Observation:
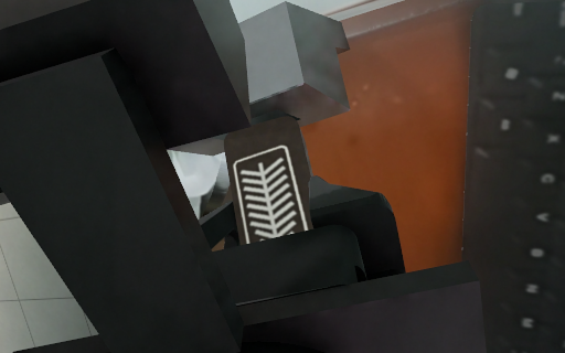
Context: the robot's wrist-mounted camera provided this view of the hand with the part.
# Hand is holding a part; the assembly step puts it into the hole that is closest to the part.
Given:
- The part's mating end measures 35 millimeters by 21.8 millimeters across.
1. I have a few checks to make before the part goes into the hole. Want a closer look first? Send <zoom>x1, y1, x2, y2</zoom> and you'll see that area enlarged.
<zoom>170, 80, 350, 260</zoom>
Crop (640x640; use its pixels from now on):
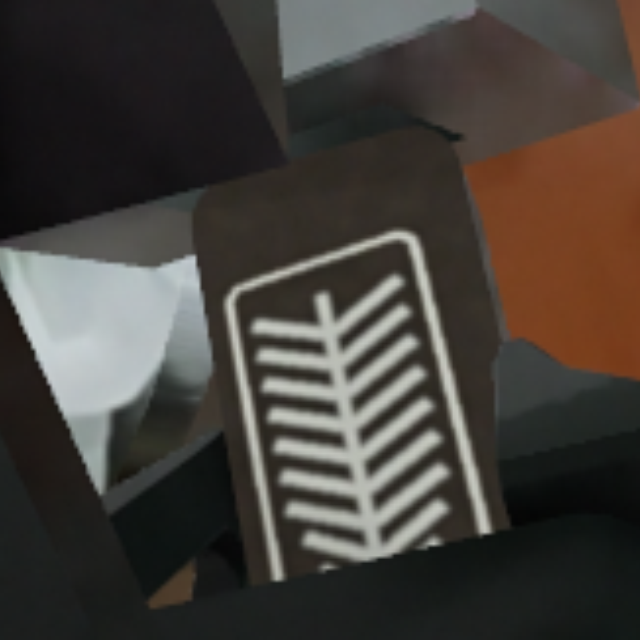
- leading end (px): (332, 181)

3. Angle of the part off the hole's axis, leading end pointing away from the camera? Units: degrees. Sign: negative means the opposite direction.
7

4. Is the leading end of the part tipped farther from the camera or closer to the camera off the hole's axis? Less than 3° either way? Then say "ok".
farther

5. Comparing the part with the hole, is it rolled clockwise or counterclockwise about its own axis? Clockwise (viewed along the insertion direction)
clockwise
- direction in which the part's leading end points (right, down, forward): [-0.21, -0.94, 0.27]
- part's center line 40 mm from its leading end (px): (397, 473)

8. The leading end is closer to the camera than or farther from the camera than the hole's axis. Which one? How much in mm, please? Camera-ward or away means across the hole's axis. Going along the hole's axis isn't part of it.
0 mm
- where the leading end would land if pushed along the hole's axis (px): (328, 160)

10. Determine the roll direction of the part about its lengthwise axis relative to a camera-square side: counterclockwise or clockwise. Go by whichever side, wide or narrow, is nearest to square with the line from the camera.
counterclockwise
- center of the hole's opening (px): (296, 167)
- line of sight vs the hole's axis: 75°
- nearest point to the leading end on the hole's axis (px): (300, 187)
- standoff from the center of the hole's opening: 3 mm
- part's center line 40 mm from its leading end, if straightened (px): (395, 478)
